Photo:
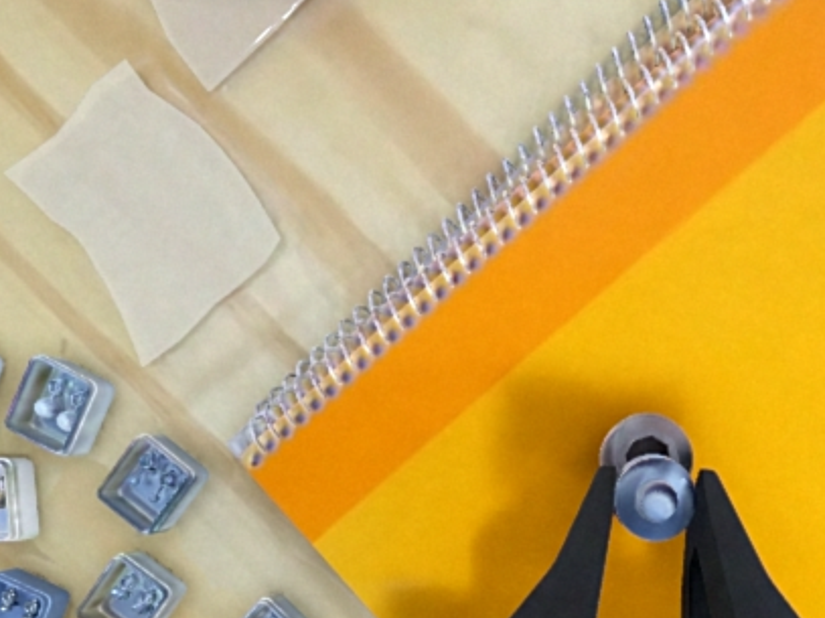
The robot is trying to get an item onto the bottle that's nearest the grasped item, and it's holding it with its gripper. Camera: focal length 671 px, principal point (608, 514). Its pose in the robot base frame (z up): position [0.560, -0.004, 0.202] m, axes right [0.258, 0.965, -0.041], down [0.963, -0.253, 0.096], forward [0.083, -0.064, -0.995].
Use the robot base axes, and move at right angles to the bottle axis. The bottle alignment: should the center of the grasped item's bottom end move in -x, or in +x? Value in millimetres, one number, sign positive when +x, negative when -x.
-7.6
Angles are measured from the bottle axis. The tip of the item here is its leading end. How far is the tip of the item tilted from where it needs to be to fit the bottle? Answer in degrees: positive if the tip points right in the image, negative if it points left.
-2.0°
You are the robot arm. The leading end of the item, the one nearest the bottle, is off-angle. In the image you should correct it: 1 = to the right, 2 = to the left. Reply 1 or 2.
1
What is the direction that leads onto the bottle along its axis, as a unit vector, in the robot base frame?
[0.00, 0.00, -1.00]
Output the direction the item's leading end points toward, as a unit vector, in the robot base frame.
[0.01, -0.04, -1.00]
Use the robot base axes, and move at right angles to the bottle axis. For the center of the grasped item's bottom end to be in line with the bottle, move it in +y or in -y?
+y
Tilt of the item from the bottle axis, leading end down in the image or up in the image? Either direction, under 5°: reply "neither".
neither
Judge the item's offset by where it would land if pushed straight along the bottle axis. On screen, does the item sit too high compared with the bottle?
No
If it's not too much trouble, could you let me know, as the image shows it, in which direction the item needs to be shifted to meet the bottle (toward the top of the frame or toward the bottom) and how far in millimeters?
Toward the top of the frame, 7.6 mm
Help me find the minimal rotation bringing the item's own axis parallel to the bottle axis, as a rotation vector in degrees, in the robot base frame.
[2, 0, 0]
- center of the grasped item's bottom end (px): (652, 496)
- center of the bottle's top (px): (648, 458)
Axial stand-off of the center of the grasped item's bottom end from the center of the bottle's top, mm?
Hard to tell from nearly end-on: probably 0 to 14 mm. A side view would settle it.
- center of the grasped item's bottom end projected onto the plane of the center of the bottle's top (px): (652, 496)
